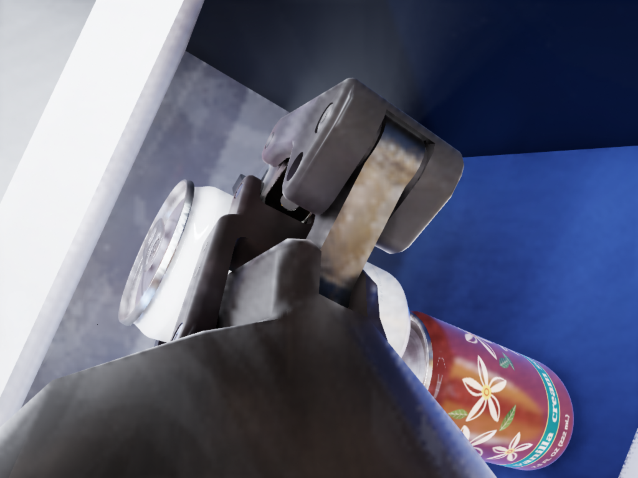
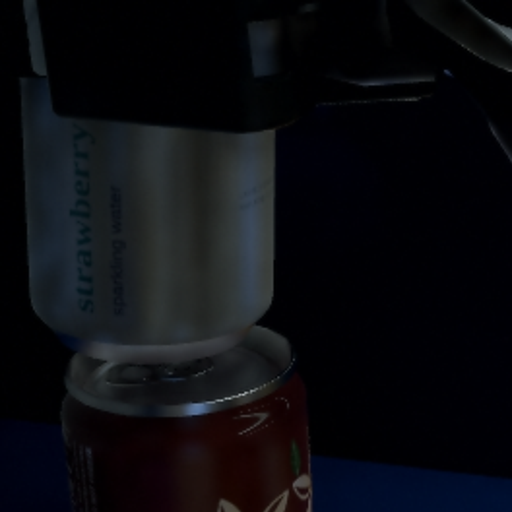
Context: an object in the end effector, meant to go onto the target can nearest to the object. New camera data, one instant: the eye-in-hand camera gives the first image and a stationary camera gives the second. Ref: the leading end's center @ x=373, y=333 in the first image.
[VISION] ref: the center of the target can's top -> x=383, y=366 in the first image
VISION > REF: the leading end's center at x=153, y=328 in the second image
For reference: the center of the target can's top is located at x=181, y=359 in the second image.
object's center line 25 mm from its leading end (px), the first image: x=332, y=317
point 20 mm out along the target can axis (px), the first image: x=347, y=354
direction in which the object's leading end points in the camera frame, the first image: [0.79, 0.39, 0.47]
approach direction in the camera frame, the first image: [0.82, 0.38, 0.42]
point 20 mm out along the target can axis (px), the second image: x=174, y=278
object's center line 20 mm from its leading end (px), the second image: x=152, y=249
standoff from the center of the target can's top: 3 mm
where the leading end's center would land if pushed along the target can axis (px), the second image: x=154, y=338
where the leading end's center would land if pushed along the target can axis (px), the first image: x=377, y=334
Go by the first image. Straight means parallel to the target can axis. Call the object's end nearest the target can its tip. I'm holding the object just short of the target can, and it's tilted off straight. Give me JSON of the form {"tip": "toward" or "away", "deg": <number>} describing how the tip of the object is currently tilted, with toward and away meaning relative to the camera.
{"tip": "away", "deg": 4}
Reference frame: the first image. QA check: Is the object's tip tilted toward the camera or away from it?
The tip is tilted 4° away from the camera.
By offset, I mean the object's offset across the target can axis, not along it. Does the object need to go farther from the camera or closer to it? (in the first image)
Closer to the camera, by 10 mm.
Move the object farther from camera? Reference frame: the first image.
No
